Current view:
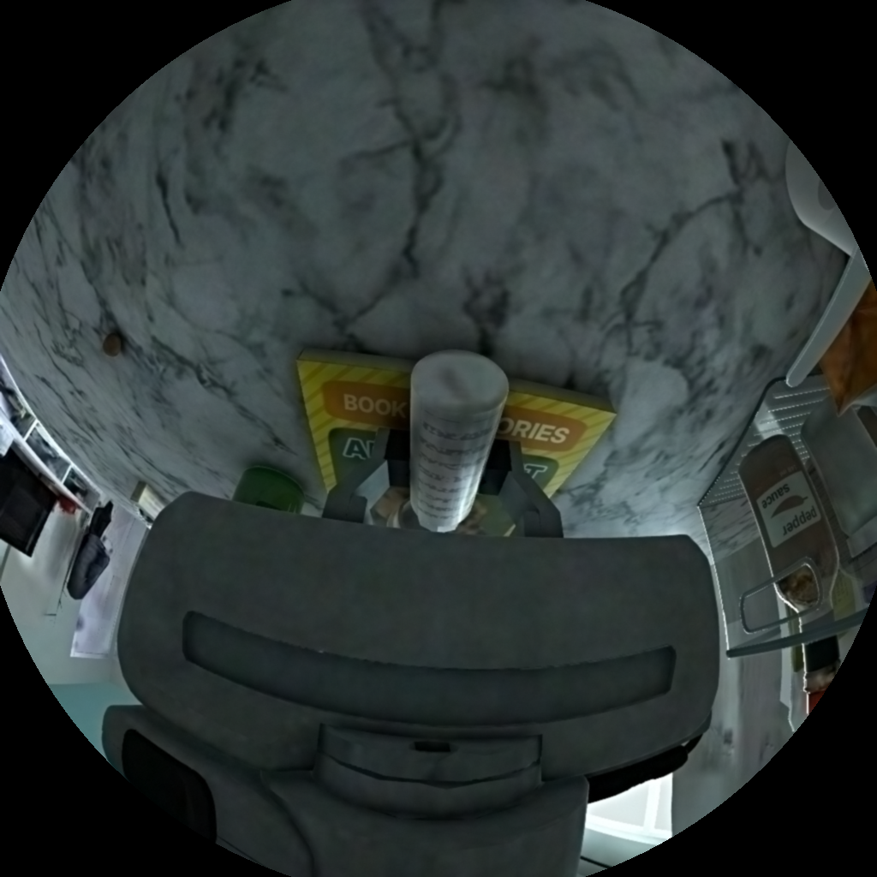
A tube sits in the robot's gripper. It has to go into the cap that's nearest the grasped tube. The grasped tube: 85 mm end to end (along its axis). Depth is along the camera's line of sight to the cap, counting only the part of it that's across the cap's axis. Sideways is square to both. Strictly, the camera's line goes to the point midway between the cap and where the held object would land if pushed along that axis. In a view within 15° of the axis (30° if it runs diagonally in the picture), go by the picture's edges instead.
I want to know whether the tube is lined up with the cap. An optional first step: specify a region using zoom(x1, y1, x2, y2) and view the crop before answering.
zoom(400, 370, 600, 570)
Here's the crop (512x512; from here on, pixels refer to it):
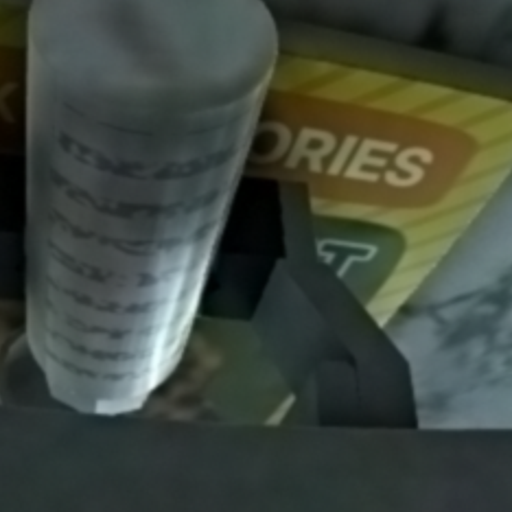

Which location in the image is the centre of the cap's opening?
(64, 379)

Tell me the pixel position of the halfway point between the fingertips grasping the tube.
(123, 182)

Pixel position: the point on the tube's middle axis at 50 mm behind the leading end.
(126, 205)

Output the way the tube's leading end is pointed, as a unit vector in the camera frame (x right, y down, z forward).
[-0.07, 0.64, 0.76]

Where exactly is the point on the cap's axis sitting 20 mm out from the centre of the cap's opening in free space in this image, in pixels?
(96, 335)

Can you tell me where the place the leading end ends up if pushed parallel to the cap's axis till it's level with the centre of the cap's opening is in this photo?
(84, 384)

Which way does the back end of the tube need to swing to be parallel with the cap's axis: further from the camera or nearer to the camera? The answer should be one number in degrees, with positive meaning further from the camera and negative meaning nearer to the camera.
8.3

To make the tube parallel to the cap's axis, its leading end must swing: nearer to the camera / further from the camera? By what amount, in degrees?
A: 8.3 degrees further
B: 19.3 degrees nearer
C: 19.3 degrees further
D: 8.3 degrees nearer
D

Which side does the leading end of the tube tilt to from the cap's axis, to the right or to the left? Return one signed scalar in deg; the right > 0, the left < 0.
12.8

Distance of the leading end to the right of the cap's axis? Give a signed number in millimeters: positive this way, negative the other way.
4

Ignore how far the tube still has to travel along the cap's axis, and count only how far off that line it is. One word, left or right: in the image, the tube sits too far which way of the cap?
right
